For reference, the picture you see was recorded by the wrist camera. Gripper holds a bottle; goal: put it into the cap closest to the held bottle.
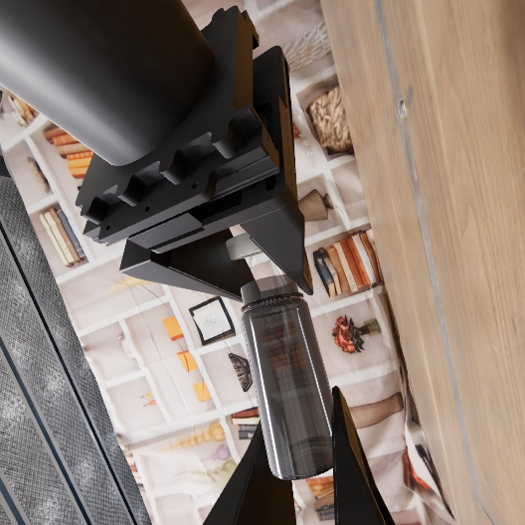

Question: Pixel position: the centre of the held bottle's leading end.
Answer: (268, 284)

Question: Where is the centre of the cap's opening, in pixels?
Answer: (261, 252)

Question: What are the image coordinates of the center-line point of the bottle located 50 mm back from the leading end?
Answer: (290, 379)

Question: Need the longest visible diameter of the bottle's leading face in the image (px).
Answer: 56 px

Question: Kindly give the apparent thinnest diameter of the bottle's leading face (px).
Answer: 13 px

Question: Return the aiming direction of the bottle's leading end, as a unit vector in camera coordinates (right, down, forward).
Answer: [-0.24, -0.94, 0.24]

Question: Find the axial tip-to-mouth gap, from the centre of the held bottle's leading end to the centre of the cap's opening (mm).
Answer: 18.2 mm

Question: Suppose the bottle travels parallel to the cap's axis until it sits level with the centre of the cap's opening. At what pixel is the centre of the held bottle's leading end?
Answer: (258, 251)

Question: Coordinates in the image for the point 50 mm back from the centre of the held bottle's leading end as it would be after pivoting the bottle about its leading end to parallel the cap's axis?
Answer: (293, 369)

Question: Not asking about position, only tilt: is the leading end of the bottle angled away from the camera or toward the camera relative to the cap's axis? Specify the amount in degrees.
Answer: away, 18.1°

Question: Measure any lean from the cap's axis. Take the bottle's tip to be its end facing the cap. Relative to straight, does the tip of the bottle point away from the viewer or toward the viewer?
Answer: away

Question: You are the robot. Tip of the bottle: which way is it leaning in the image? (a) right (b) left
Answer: a

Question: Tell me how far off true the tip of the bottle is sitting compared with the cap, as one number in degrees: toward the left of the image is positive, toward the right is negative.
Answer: -3.3°

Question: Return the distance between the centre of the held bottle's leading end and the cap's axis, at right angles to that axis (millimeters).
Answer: 10.8 mm
